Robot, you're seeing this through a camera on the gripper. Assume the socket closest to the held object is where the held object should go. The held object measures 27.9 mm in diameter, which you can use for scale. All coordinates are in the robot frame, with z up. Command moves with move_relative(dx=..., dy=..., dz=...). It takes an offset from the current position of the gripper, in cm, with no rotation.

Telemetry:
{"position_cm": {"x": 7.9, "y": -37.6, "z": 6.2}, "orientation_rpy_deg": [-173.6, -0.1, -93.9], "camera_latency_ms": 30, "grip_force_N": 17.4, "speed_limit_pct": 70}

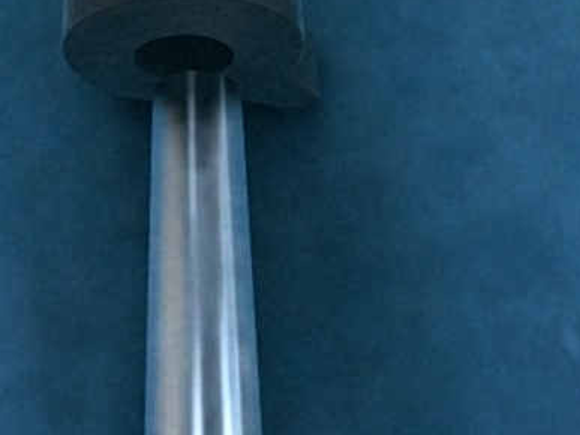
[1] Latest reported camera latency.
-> 30 ms
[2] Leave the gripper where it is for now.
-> move_relative(dx=0.0, dy=0.0, dz=0.0)
